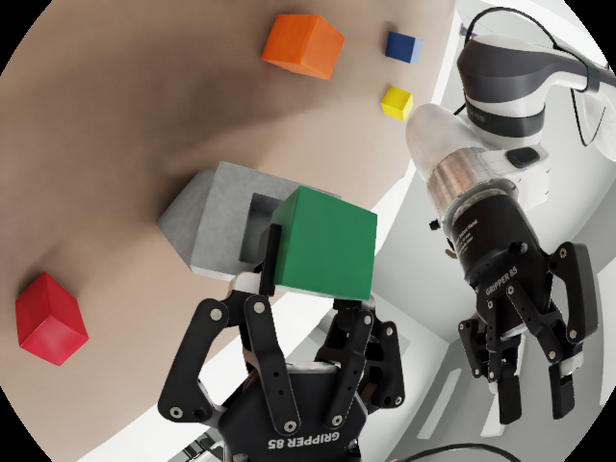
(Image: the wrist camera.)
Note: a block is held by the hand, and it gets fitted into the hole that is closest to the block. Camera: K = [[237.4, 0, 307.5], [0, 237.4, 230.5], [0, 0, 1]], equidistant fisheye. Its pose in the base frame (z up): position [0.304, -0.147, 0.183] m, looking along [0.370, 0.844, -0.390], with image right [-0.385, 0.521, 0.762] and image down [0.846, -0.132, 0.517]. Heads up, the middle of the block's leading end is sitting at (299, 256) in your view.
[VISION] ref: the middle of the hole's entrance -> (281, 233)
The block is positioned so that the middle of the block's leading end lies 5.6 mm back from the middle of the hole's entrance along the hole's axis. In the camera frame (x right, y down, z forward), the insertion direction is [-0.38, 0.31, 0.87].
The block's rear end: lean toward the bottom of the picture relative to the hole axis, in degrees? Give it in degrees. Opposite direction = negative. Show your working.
Leading end at (299, 256)
30 mm back along its center line: (320, 250)
If it were straight, that would be at (318, 244)
The difference has a component of 5.5 px toward the bottom of the picture
At about 1.76 px/mm, that's 5.5 / 1.76 = 3.1 mm
Its rear end leans asin(3.1 / 30) = 6° that way, so its leading end points toward the top of the picture
Answer: 6

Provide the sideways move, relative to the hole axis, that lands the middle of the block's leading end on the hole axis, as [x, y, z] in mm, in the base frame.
[-9.7, -1.9, -17.3]

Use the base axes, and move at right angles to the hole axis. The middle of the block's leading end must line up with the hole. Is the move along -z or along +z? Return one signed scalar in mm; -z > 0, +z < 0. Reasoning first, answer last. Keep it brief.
Move right ≈ -11.3 mm, along [-0.11, 0.77, 0.63]
Move toward the bottom of the picture ≈ -16.5 mm, along [0.67, -0.41, 0.62]
z: -11.3 × 0.63 + -16.5 × 0.62 = -17.3 mm
Answer: 17.3

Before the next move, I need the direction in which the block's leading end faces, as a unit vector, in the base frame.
[0.66, 0.51, -0.55]

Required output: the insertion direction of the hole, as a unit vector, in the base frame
[0.73, 0.49, -0.47]

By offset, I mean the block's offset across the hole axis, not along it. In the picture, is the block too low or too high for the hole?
It's too low in the picture.

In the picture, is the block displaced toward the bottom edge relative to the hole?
Yes

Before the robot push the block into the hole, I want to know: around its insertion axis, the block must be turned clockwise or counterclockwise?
Counterclockwise

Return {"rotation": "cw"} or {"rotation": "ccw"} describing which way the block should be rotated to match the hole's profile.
{"rotation": "ccw"}
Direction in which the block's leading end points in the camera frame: [-0.41, 0.21, 0.89]
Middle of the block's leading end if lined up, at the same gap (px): (283, 230)
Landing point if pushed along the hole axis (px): (296, 258)
